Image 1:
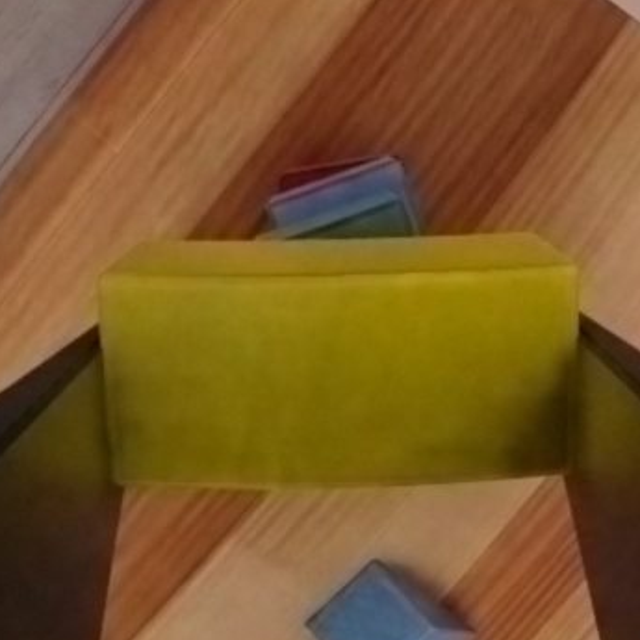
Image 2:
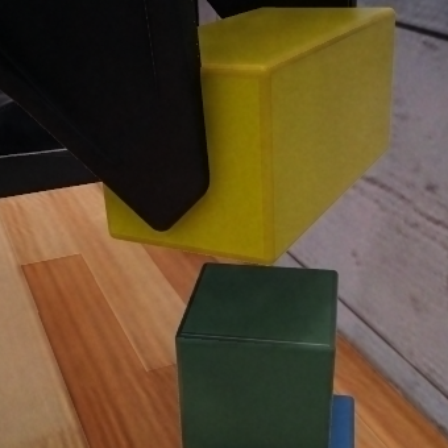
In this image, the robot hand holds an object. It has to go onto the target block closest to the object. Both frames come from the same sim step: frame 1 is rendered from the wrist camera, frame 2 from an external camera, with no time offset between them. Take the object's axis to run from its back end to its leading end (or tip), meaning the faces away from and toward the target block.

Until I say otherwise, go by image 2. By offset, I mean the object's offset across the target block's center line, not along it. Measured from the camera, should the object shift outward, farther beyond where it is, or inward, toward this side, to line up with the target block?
Inward
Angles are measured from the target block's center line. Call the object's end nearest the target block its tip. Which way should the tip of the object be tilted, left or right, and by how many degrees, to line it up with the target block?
Left, 2 degrees
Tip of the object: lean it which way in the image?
Left
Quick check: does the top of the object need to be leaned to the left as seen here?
No.
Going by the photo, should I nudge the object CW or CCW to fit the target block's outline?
Nudge it 19° CCW.
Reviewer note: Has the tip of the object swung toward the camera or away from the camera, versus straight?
The tip has swung 3° toward the camera.
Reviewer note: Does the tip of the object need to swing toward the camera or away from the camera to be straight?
The tip needs to swing 3° away from the camera.
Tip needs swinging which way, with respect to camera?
Away from the camera.
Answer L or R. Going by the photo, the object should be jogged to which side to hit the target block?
L
